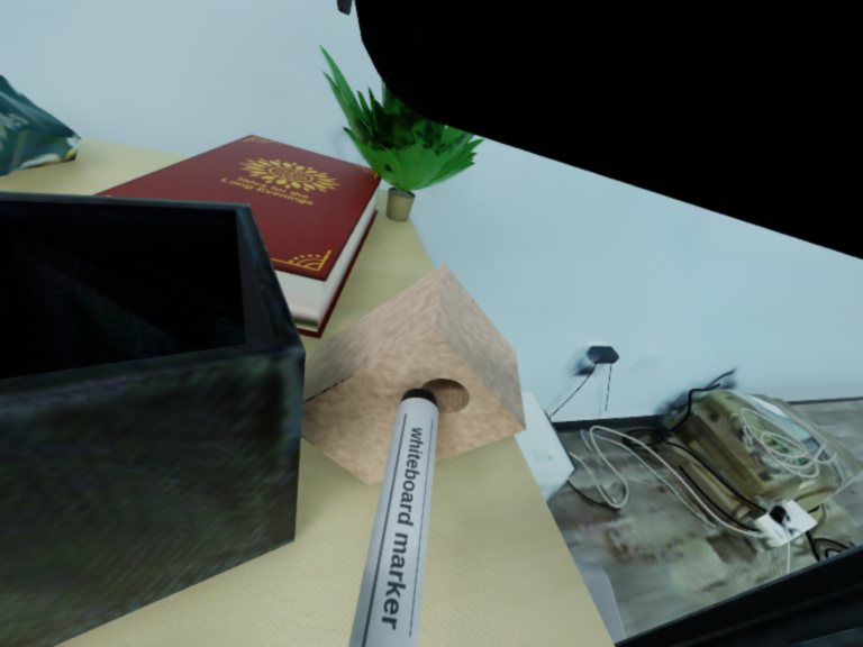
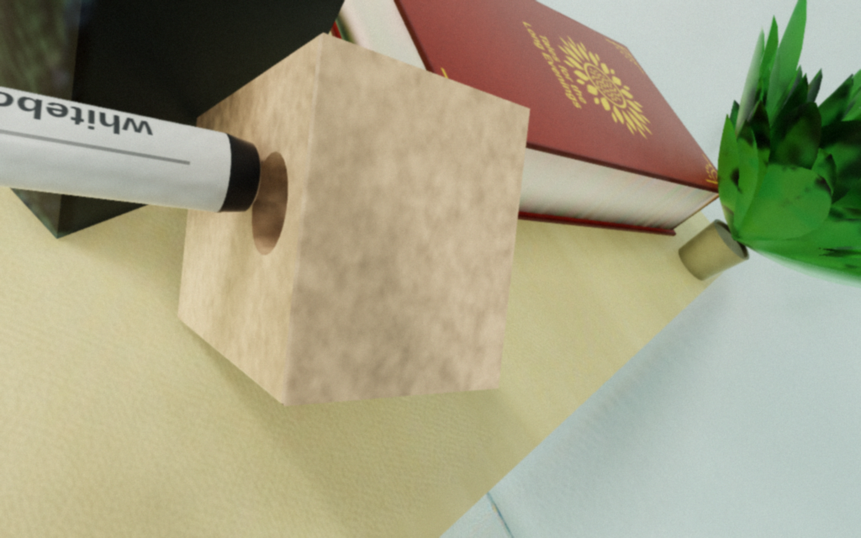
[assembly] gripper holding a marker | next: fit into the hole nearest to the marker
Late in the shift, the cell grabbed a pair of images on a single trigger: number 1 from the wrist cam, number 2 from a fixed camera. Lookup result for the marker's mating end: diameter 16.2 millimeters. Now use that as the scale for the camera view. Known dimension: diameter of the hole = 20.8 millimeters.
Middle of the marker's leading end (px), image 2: (251, 178)
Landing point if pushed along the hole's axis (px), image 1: (420, 396)
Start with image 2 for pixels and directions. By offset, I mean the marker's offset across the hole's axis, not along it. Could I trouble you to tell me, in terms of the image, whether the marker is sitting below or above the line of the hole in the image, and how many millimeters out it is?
Above, 4.6 mm
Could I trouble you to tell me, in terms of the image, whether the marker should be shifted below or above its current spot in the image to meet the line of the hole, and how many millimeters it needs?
Below, 4.6 mm
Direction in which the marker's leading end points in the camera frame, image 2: [0.80, 0.06, 0.60]
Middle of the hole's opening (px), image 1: (444, 396)
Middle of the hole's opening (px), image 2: (268, 203)
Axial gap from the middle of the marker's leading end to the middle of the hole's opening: 1.4 mm
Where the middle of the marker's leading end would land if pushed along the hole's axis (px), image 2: (258, 179)
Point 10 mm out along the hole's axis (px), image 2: (216, 195)
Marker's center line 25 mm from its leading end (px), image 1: (411, 453)
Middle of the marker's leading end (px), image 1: (419, 398)
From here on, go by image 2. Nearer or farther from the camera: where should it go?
nearer
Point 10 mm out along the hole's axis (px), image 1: (442, 416)
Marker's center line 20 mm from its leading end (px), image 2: (145, 160)
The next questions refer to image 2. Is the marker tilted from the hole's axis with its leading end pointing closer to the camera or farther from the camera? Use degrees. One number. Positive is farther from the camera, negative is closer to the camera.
1
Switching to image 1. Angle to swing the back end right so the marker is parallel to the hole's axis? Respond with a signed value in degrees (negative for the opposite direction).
-1
